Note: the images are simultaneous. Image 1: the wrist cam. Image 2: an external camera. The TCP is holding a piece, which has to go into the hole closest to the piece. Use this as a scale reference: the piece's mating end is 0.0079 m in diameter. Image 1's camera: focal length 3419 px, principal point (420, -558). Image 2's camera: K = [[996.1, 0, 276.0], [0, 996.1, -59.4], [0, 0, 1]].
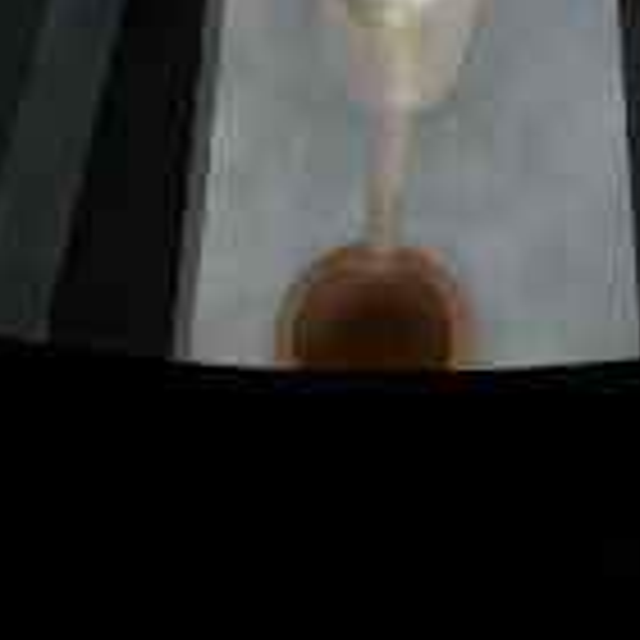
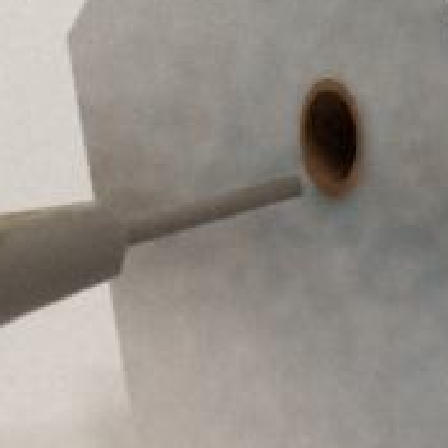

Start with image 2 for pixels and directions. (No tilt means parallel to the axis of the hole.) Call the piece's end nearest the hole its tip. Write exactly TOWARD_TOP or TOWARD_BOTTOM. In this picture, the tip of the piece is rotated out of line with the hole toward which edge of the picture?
TOWARD_TOP
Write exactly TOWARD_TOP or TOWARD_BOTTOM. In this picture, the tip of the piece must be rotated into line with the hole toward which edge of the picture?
TOWARD_BOTTOM
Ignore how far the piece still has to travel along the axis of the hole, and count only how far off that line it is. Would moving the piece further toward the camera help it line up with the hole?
Yes
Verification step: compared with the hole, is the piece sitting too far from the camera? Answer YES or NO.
YES
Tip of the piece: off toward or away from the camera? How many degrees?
Toward, 5°
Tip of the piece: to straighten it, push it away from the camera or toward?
Away
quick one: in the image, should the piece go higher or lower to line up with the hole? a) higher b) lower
a
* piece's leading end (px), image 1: (382, 237)
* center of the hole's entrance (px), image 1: (372, 338)
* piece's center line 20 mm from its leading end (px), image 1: (395, 35)
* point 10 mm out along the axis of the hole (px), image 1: (376, 281)
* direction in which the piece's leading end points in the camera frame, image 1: [-0.04, 0.67, 0.74]
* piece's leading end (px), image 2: (297, 185)
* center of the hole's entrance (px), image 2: (329, 137)
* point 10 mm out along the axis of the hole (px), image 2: (232, 142)
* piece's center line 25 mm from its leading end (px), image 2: (23, 260)
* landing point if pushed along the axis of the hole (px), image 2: (317, 183)
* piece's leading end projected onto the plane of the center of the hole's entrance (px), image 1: (381, 251)
